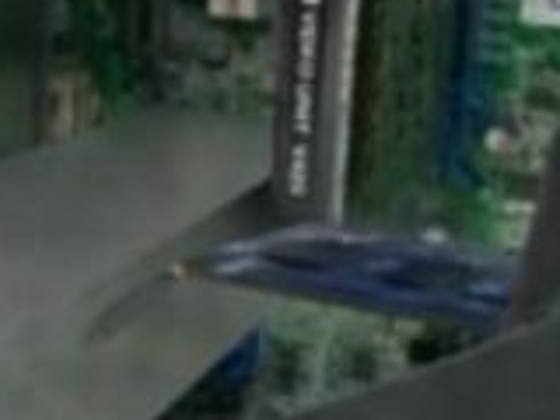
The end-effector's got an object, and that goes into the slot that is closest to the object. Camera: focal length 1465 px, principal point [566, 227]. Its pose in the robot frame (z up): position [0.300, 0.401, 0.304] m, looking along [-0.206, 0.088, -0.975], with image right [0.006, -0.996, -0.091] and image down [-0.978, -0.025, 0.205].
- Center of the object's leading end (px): [247, 245]
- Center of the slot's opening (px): [133, 305]
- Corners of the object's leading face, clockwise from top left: [174, 263], [310, 220], [310, 229], [174, 274]
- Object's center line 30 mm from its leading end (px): [464, 285]
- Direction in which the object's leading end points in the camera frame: [-0.93, -0.16, 0.34]
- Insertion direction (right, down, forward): [-0.99, -0.12, 0.07]
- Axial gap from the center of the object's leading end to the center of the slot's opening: 13.1 mm
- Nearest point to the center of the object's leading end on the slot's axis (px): [235, 319]
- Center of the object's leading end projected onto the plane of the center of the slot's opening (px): [146, 232]
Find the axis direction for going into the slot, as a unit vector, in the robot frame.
[0.10, 0.99, 0.00]
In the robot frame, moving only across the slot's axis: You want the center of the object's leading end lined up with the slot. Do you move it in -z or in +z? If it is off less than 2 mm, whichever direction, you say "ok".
+z
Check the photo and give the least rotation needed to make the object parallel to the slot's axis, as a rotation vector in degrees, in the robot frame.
[16, -2, -1]
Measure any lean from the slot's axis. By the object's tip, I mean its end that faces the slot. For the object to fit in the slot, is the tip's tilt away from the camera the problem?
Yes
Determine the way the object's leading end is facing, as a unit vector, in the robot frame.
[0.08, 0.96, -0.28]
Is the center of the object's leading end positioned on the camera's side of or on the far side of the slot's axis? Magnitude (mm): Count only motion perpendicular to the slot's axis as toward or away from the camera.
Far side, 0.7 mm
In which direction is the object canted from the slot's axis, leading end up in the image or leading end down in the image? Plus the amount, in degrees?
Up, 3°
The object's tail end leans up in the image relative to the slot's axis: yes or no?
No
